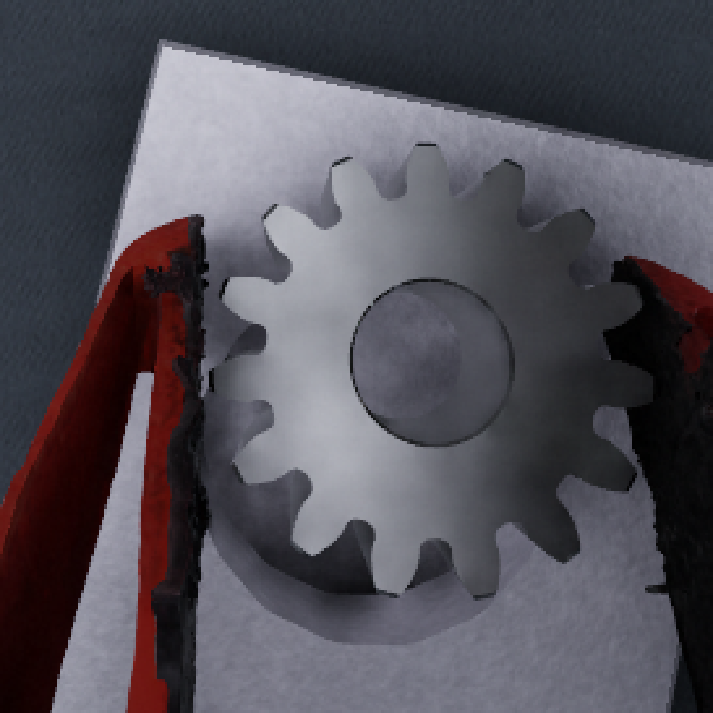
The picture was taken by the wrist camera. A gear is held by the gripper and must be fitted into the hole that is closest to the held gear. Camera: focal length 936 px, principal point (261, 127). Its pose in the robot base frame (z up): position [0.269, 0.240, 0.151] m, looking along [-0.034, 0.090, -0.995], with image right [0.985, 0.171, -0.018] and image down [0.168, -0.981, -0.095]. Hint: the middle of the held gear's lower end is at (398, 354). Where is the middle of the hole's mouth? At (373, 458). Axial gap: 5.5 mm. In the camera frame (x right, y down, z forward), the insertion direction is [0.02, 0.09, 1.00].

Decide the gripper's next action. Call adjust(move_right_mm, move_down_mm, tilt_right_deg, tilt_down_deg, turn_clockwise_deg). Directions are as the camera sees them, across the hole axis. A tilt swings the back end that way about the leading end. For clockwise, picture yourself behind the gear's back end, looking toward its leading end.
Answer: adjust(-2.7, 13.7, 0, 7, 0)
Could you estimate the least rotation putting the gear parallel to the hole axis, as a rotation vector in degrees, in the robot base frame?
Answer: [7, 1, 0]
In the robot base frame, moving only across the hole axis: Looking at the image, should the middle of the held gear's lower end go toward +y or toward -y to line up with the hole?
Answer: -y
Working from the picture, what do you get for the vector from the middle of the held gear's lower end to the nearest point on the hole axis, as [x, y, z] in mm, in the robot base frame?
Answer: [-0.3, -13.9, 0.0]
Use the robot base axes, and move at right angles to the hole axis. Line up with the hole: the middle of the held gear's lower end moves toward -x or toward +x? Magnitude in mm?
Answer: -x, 0.3 mm
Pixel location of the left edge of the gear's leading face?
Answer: (224, 354)
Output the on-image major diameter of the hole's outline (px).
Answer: 369 px
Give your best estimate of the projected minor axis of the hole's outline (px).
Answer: 355 px
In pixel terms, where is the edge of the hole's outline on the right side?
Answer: (554, 459)
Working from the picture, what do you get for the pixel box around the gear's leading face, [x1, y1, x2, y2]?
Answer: [224, 182, 572, 539]
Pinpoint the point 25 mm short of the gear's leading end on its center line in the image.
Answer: (430, 361)
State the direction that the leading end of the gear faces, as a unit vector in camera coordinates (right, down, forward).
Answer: [0.02, 0.21, 0.98]
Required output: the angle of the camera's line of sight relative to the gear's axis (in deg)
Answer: 7°
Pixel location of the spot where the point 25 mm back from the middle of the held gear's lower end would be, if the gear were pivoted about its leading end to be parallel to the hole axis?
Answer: (432, 393)
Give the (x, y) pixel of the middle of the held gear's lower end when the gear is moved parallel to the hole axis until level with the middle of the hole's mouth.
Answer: (393, 348)
